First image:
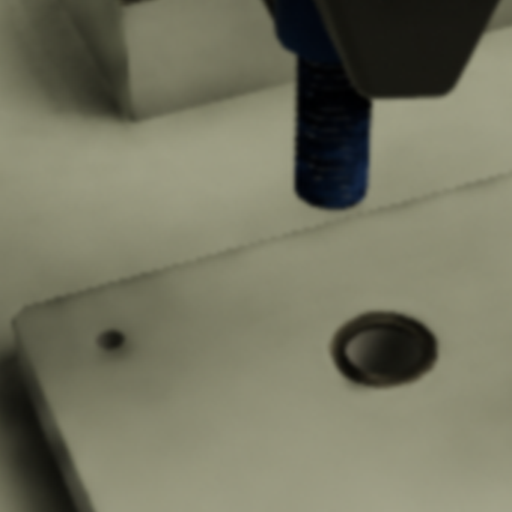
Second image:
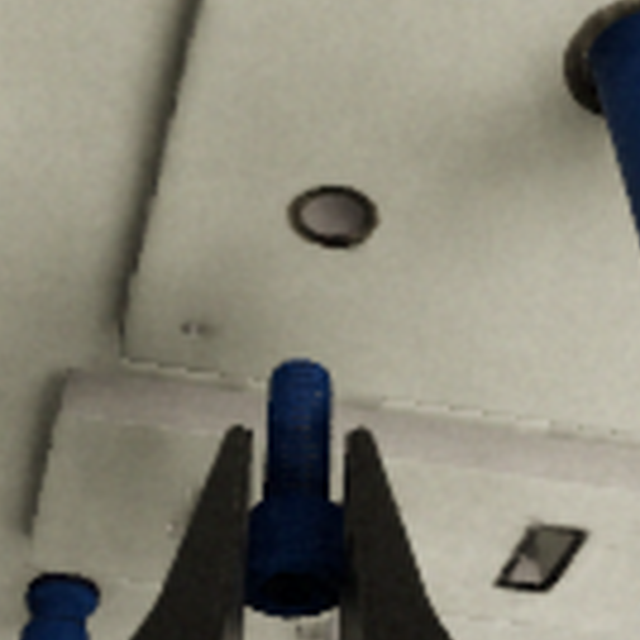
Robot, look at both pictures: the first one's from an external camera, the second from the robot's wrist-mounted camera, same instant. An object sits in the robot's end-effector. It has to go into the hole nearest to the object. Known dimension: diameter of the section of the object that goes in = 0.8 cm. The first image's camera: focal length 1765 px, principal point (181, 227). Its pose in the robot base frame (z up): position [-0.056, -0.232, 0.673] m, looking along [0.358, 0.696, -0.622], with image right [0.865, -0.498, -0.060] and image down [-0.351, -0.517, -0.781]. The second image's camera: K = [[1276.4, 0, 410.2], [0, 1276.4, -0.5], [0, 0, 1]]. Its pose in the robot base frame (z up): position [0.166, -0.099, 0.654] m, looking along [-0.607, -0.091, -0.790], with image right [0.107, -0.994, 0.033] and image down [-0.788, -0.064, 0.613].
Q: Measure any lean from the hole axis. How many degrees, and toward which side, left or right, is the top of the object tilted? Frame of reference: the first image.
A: 2 degrees, right
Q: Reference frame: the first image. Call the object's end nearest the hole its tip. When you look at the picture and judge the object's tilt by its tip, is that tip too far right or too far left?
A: The tip is too far left.
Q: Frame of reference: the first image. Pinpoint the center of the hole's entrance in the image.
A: (383, 348)
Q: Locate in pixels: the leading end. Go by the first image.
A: (331, 190)
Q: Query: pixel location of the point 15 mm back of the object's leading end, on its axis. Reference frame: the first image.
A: (334, 74)
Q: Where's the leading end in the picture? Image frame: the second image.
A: (301, 379)
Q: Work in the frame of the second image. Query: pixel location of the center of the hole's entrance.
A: (333, 217)
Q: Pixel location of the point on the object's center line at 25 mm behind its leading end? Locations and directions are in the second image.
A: (294, 565)
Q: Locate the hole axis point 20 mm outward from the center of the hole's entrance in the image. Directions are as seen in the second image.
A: (331, 335)
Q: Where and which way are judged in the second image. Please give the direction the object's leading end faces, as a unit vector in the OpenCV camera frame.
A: [-0.04, -0.58, 0.81]
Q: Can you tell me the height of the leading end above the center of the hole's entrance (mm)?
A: 23.2 mm
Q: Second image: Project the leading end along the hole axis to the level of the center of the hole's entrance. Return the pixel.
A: (306, 240)
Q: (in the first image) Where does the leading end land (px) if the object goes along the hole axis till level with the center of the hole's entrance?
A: (332, 347)
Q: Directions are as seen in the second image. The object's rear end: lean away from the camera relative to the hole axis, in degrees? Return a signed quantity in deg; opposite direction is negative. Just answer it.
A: -2
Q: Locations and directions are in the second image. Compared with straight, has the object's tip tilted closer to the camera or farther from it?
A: Farther from the camera.
